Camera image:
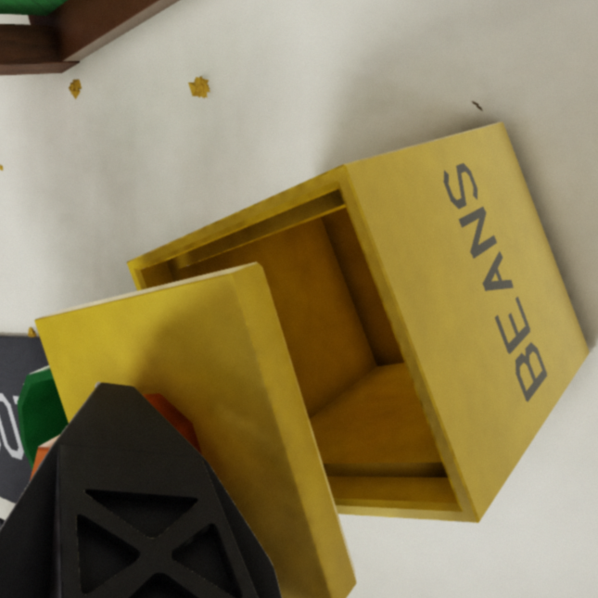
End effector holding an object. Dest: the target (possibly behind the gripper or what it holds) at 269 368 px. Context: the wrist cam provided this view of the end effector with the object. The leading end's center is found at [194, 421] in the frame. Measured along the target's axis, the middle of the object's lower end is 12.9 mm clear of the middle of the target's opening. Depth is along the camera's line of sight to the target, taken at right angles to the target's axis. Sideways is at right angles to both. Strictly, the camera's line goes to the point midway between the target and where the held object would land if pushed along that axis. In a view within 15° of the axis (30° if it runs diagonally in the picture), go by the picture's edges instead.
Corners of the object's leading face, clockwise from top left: [70, 307], [265, 260], [361, 574], [144, 534]
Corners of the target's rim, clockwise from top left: [135, 269], [336, 183], [459, 509], [221, 497]
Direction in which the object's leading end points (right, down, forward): [0.65, -0.25, 0.72]
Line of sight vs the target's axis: 44°
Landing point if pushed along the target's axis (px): [243, 390]
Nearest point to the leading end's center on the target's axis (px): [219, 399]

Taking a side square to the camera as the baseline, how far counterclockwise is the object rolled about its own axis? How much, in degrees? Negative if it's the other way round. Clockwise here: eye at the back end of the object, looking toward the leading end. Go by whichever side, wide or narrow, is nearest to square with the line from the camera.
-22

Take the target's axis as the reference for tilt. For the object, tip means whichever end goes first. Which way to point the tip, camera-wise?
Toward the camera.

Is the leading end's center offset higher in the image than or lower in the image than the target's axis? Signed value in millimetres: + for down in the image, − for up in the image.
0.9

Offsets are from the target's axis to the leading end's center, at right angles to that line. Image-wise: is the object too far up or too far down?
Too far down

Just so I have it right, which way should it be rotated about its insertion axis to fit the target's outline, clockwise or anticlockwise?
Anticlockwise

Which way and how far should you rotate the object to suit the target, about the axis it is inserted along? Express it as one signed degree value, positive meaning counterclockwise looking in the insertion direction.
+5°

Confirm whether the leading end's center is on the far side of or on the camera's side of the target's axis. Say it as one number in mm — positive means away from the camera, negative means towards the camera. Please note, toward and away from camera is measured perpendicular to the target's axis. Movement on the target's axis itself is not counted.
8.0

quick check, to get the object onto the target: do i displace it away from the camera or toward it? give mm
toward the camera, 8.0 mm
